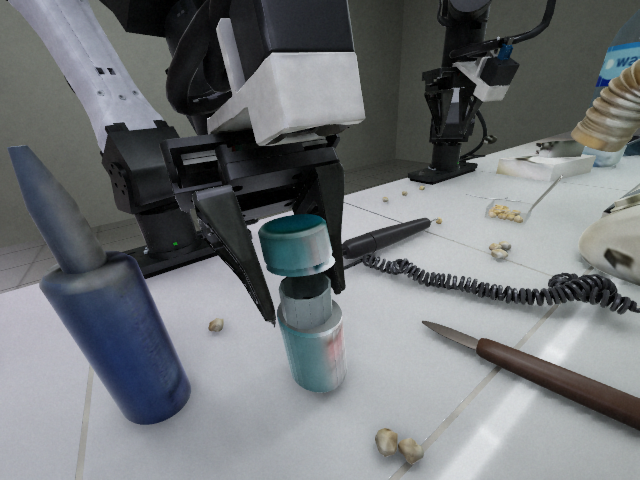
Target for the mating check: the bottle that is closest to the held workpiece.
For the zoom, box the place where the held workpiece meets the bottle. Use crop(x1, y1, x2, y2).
crop(230, 190, 370, 330)
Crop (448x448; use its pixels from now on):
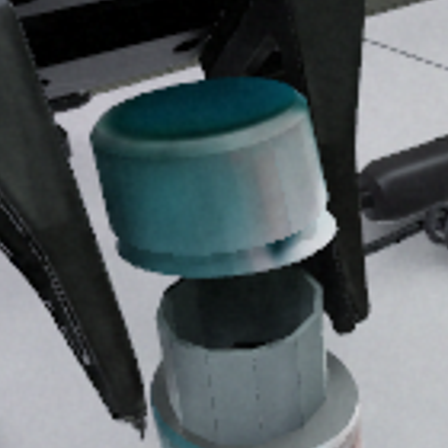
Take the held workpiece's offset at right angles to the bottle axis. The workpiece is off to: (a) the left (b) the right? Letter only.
a
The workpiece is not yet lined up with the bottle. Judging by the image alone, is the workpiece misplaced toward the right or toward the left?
Toward the left
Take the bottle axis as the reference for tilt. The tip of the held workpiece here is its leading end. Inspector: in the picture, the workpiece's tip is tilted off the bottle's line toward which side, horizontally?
Right
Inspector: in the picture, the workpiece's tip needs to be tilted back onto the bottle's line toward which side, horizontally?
Left
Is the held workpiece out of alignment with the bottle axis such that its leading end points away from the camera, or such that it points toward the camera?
toward
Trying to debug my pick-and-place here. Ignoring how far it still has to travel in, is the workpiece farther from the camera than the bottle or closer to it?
Farther
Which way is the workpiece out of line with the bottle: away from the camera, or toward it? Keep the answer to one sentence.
It is out of line away from the camera.
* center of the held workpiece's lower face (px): x=224, y=231
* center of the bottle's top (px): x=239, y=301
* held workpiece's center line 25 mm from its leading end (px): x=202, y=98
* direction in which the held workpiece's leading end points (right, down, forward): [0.13, 0.95, 0.30]
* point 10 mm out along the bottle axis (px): x=234, y=256
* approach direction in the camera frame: [0.07, 0.89, 0.44]
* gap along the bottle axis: 12.8 mm
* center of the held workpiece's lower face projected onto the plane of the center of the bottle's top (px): x=231, y=288
